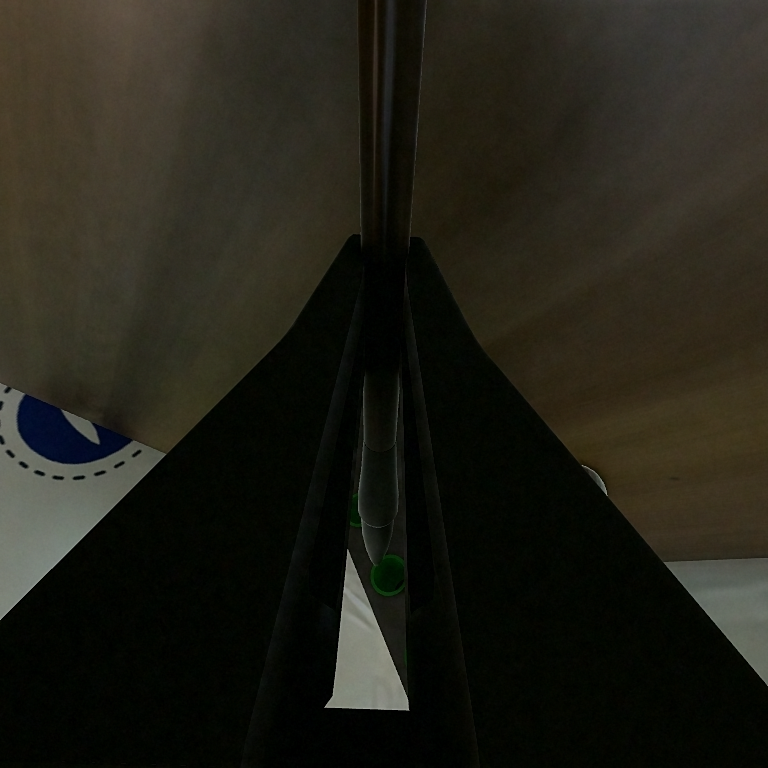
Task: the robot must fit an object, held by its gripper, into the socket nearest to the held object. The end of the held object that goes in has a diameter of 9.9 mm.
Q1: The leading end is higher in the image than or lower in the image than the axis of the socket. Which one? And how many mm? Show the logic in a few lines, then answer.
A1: Leading end at [376, 564], socket at [389, 574]
Gap along the axis ≈ 16.0 mm
Pushed straight in, it lands at [388, 575]
Its miss has a component of 1.1 px down in the image
Scale that way ≈ 2.73 px/mm
Offset = 1.1 / 2.73 = 0.4 mm
Final answer: lower, 0.4 mm
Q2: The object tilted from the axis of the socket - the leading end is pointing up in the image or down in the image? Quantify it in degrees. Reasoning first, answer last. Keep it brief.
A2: Leading end at [376, 564]
50 mm back along its center line: [378, 489]
If it were straight, that would be at [324, 513]
The difference has a component of 21.9 px up in the image
At about 3.45 px/mm, that's 21.9 / 3.45 = 6.3 mm
Its tail end leans asin(6.3 / 50) = 7° that way, so its leading end points down in the image
Final answer: down, 7 deg
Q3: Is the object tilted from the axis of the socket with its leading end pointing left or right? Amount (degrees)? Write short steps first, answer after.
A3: Leading end at [376, 564]
50 mm back along its center line: [378, 489]
If it were straight, that would be at [324, 513]
The difference has a component of 50.1 px right
At about 3.45 px/mm, that's 50.1 / 3.45 = 14.5 mm
Its tail end leans asin(14.5 / 50) = 17° that way, so its leading end points left
Final answer: left, 17 deg
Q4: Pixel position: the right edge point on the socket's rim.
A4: [405, 573]
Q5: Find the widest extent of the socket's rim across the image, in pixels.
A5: 35 px
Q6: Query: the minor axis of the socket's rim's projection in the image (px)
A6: 31 px
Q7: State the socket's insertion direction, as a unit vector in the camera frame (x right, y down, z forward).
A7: [0.27, 0.58, 0.77]
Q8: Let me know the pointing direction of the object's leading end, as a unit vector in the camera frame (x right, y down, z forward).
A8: [-0.02, 0.70, 0.71]
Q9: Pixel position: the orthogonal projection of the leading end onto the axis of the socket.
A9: [377, 563]
